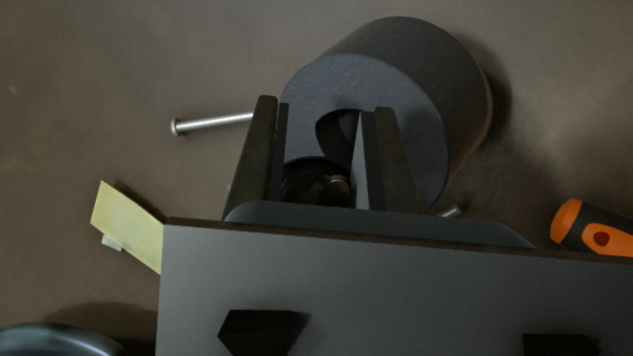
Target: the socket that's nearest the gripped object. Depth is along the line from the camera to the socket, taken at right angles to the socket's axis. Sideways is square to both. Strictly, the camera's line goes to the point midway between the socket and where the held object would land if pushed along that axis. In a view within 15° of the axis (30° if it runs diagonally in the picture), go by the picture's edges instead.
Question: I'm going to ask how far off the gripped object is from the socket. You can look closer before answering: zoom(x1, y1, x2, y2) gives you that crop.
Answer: zoom(230, 20, 490, 280)
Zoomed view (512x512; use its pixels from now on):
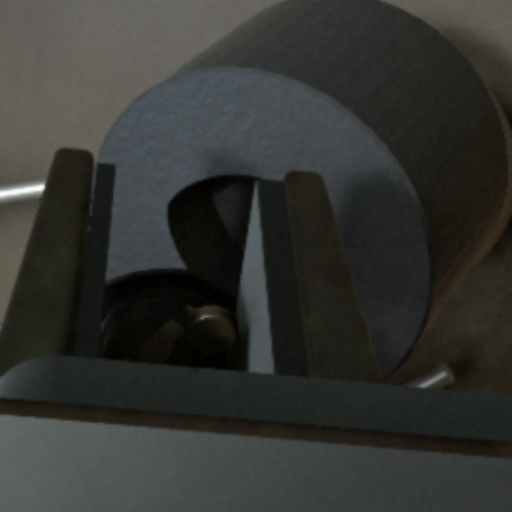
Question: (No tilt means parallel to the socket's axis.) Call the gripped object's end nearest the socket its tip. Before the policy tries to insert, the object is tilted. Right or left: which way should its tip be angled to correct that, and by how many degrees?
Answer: Right, 23 degrees
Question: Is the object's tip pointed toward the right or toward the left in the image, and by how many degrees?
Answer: Toward the left, 23°
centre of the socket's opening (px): (251, 249)
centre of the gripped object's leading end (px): (167, 336)
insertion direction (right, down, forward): [0.46, -0.46, 0.76]
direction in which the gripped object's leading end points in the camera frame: [0.06, -0.61, 0.79]
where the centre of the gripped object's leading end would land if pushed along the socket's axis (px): (251, 251)
